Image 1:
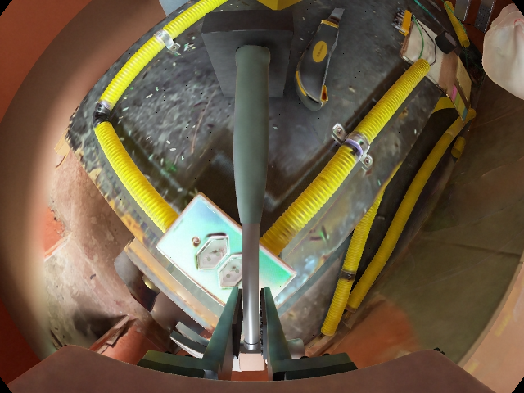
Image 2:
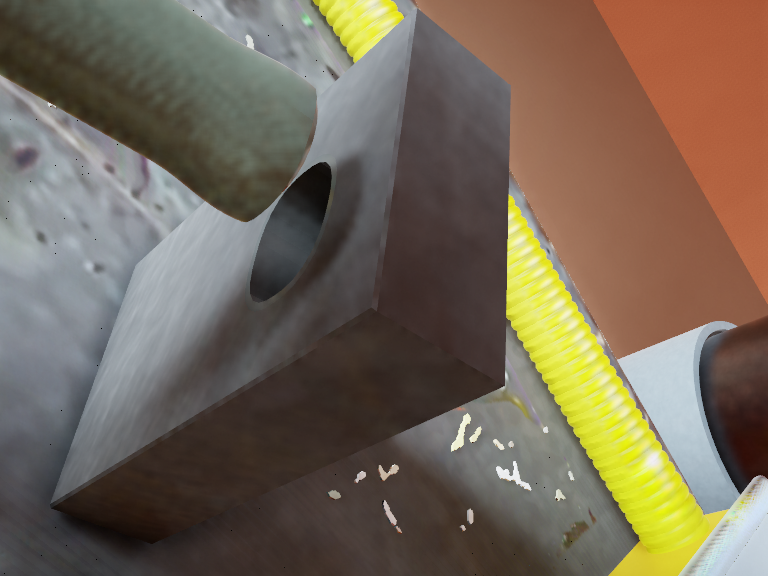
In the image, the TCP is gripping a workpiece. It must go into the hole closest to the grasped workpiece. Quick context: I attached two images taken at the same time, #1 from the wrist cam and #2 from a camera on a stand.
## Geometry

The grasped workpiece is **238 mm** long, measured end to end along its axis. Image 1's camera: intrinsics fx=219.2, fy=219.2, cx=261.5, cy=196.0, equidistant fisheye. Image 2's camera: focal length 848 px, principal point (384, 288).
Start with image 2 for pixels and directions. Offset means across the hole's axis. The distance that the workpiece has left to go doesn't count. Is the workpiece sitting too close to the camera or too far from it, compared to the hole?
Too close

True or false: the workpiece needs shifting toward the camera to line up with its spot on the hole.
False

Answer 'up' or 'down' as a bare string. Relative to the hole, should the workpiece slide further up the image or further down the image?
down

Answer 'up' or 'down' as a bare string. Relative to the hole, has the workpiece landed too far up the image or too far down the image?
up

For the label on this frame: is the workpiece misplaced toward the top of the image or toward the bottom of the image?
Top
